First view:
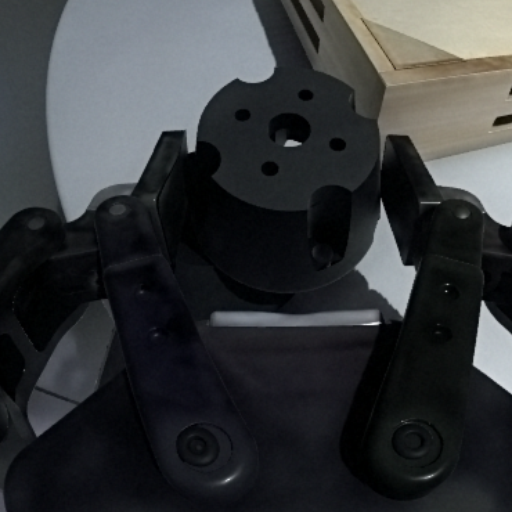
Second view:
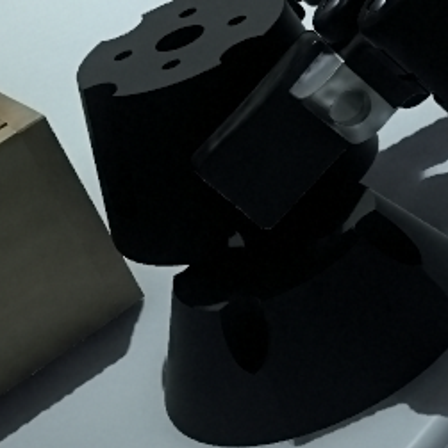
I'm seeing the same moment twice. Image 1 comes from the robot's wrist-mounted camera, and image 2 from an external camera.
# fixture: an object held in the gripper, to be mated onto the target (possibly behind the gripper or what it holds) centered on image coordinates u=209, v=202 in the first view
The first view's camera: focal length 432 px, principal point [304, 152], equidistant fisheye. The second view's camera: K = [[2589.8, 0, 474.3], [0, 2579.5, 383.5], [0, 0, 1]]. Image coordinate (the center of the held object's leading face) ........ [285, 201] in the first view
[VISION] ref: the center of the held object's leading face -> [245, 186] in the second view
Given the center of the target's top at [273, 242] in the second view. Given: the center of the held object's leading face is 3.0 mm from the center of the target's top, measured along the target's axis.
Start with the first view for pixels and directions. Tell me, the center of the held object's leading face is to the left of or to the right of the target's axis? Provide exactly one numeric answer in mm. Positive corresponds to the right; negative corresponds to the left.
25.4
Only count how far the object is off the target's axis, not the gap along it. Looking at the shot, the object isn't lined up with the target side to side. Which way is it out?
Right
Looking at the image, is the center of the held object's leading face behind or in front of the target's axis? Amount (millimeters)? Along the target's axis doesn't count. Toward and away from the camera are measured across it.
4.7 mm in front
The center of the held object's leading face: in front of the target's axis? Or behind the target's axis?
In front
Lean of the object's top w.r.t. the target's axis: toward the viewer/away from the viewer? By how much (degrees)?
3 deg toward
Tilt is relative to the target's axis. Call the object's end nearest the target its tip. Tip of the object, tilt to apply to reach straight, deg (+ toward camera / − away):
3°
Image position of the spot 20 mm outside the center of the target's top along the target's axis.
[200, 166]
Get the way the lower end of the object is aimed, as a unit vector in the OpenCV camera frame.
[-0.06, 0.59, 0.81]
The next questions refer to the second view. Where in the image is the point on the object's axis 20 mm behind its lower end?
[210, 108]
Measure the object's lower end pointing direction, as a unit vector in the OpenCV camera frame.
[0.33, 0.81, 0.50]
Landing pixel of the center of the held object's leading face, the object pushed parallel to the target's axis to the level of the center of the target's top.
[250, 197]
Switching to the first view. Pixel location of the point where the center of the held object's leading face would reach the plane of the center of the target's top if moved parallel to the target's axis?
[285, 206]
